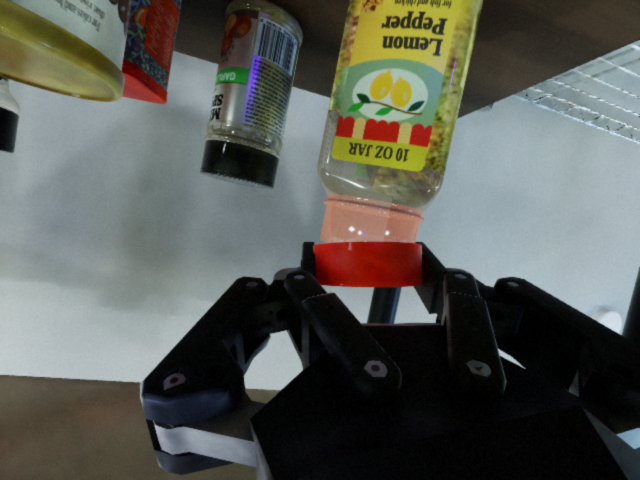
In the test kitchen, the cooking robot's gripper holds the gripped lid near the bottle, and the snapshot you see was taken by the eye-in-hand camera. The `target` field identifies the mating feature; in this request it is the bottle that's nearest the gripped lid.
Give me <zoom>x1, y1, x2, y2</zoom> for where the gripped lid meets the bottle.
<zoom>260, 170, 450, 360</zoom>
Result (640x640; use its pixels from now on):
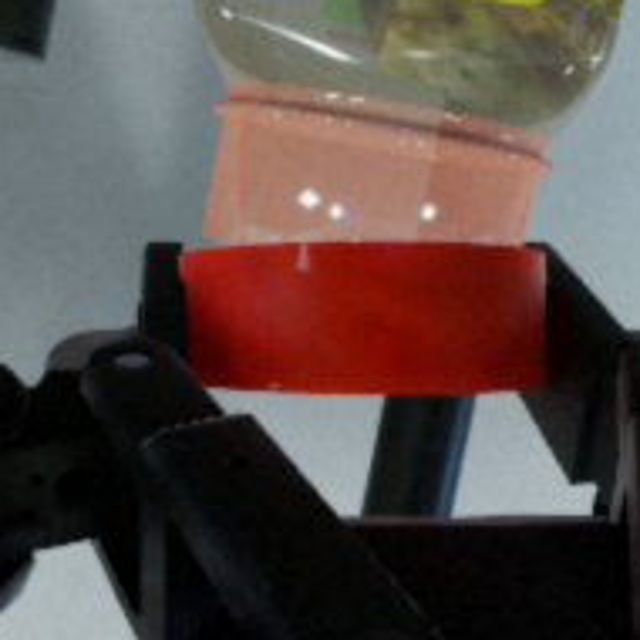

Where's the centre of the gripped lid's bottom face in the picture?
(356, 255)

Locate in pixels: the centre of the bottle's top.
(377, 145)

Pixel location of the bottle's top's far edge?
(376, 153)

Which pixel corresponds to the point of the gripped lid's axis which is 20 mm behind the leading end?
(357, 386)

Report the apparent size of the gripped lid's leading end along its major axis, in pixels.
364 px

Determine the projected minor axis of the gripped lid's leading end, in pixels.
26 px

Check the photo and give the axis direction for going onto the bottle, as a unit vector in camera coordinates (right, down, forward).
[0.19, -0.98, -0.06]

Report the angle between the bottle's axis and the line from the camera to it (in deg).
87°

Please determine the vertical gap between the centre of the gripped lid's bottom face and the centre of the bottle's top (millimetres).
17.3 mm

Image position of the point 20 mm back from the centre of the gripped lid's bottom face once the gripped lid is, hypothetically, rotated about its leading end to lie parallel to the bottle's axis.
(330, 381)

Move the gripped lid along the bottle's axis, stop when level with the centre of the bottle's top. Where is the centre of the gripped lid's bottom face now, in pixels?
(379, 145)

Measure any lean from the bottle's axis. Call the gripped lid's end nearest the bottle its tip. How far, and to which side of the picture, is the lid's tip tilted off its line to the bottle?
12° to the left

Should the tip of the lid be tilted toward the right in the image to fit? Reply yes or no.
yes

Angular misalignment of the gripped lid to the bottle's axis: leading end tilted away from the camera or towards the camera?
away
